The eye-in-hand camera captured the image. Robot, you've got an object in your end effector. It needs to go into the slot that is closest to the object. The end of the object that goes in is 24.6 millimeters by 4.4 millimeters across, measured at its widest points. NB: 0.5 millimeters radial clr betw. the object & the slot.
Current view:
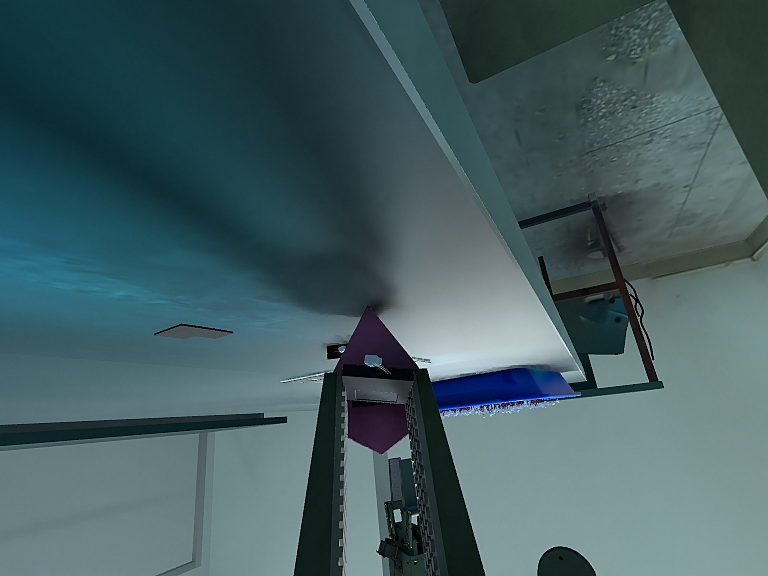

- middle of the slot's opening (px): (376, 398)
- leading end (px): (376, 396)
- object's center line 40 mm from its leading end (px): (378, 362)
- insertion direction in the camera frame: [0.06, 0.33, 0.94]
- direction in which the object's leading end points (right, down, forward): [-0.04, 0.52, 0.85]
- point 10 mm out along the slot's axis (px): (374, 397)
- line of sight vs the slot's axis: 5°
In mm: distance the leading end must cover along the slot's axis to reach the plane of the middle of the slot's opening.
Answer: Hard to tell when looking along the axis: about 3 to 21 mm. A side view would settle it.
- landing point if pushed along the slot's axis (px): (377, 397)
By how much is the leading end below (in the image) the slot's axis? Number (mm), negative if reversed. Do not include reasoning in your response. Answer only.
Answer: -0.3
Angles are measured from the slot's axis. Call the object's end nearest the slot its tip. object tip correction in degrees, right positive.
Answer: 6
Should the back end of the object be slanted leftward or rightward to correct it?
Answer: It should be slanted leftward.
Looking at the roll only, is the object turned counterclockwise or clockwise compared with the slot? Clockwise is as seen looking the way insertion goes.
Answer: clockwise
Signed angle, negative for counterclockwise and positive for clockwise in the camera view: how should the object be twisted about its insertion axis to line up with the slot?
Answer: -10°
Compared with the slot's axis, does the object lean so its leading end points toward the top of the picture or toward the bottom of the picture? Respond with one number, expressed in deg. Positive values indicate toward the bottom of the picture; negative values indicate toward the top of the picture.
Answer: 12
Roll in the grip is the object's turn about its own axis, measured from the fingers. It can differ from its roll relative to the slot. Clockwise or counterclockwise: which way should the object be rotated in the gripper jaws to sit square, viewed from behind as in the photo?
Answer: Counterclockwise
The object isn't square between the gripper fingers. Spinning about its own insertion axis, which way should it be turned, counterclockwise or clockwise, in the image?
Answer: counterclockwise
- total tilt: 14°
